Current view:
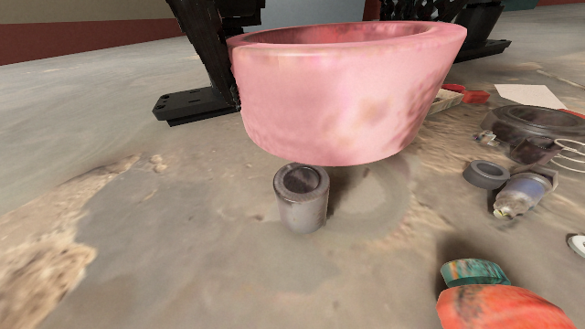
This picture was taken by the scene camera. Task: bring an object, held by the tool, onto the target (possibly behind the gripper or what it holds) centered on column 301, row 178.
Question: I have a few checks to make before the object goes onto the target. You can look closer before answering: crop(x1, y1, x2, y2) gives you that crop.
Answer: crop(210, 0, 510, 300)
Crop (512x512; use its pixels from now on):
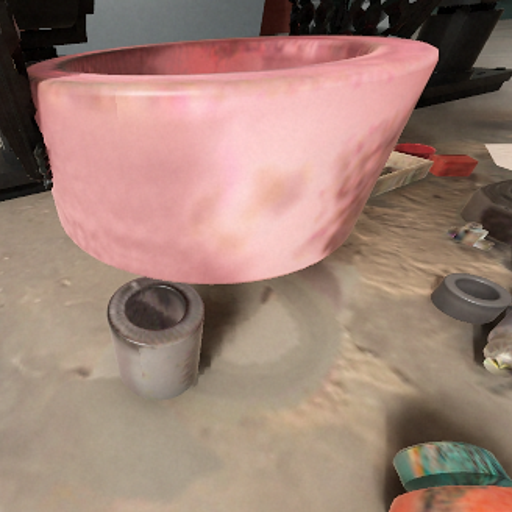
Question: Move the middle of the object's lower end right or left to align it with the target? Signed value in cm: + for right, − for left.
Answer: -1.07
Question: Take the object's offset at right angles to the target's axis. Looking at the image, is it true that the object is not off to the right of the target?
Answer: No
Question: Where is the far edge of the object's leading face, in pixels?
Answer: [191, 148]
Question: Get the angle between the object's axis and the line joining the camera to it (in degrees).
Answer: 64.2 degrees
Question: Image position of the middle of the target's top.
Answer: [155, 305]
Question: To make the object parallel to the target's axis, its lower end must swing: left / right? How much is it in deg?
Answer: right, 0.5 degrees
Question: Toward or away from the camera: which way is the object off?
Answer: Away from the camera
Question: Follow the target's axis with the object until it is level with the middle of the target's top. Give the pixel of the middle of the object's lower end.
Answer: [191, 271]
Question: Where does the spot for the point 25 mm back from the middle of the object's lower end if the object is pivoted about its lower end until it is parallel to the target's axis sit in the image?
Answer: [203, 76]
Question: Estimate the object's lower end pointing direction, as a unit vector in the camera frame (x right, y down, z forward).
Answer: [0.06, 0.74, 0.67]
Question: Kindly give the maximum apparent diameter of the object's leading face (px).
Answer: 292 px
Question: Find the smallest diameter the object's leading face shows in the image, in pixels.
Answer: 139 px
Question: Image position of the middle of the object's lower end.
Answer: [196, 193]
